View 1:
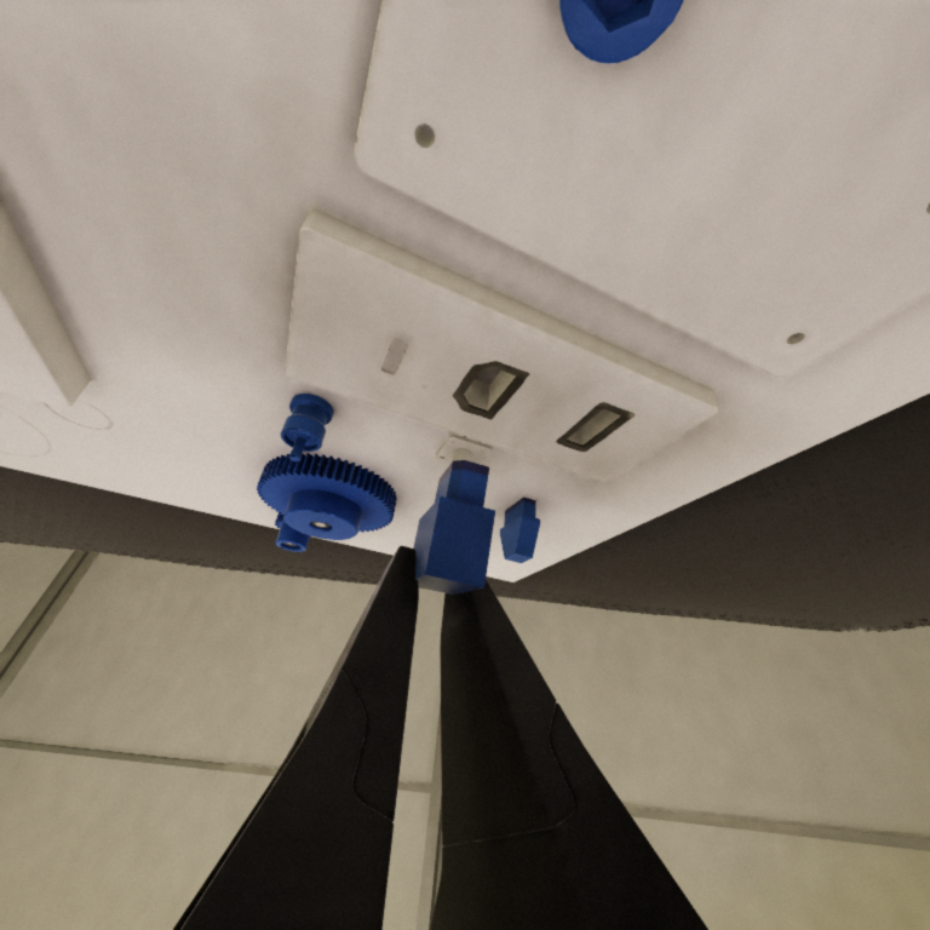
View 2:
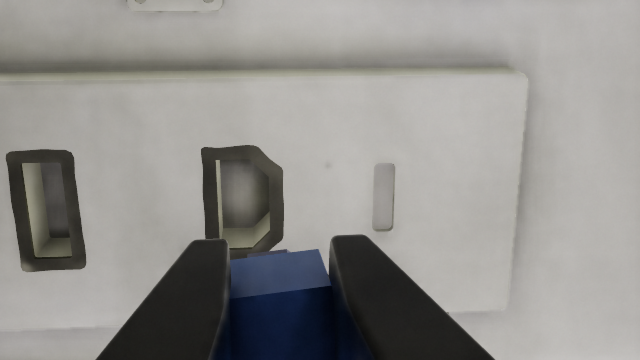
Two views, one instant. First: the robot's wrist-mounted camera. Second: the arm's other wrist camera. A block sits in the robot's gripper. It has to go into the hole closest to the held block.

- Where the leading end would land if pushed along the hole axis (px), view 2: [276, 225]
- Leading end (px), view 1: [461, 474]
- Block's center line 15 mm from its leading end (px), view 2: [284, 343]
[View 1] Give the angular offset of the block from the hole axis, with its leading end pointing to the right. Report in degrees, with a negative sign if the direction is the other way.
4
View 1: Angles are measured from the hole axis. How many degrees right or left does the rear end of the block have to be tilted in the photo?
4° right.
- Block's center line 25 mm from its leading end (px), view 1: [442, 581]
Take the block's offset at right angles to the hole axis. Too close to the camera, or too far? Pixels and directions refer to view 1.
Too close.
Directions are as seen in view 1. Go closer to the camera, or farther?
Farther.
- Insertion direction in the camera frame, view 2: [-0.08, -0.30, 0.95]
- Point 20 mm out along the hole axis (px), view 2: [239, 246]
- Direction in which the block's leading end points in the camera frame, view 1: [0.17, -0.90, 0.40]
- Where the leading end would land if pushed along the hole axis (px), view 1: [473, 373]
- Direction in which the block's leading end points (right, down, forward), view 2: [-0.09, -0.16, 0.98]
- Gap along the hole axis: 32.1 mm
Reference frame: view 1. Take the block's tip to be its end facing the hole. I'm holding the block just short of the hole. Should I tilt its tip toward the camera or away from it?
Away from the camera.
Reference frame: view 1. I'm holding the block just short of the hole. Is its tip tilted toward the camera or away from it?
Toward the camera.
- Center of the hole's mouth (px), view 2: [243, 205]
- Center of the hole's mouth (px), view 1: [486, 390]
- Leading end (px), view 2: [280, 303]
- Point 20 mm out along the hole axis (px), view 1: [481, 448]
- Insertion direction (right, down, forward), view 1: [0.09, -0.85, 0.52]
